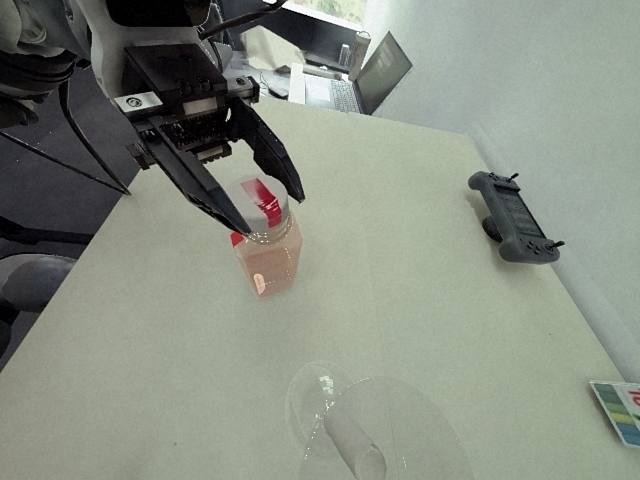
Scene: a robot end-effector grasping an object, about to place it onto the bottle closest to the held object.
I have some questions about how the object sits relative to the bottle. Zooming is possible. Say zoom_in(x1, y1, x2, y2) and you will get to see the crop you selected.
zoom_in(180, 160, 290, 270)
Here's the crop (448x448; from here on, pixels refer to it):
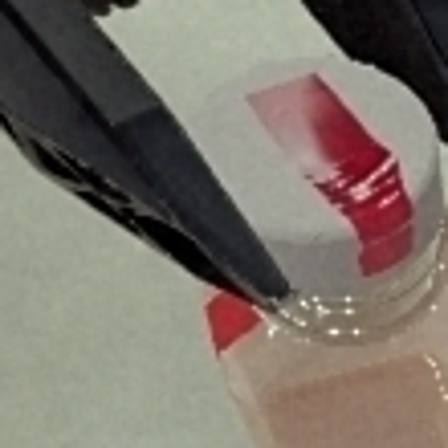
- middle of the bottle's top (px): [343, 199]
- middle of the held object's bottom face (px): [324, 198]
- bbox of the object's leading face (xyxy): [197, 111, 443, 298]
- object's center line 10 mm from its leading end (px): [317, 158]
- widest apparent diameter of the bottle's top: 212 px
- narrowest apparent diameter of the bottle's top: 162 px
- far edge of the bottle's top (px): [332, 123]
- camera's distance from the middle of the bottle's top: 14.2 cm
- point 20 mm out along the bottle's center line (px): [333, 117]
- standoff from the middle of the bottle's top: 1.9 mm
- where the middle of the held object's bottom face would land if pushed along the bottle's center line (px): [325, 205]
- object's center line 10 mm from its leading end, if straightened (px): [318, 159]
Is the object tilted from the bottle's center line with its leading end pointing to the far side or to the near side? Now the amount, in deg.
1° to the near side
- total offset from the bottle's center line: 3.3 mm
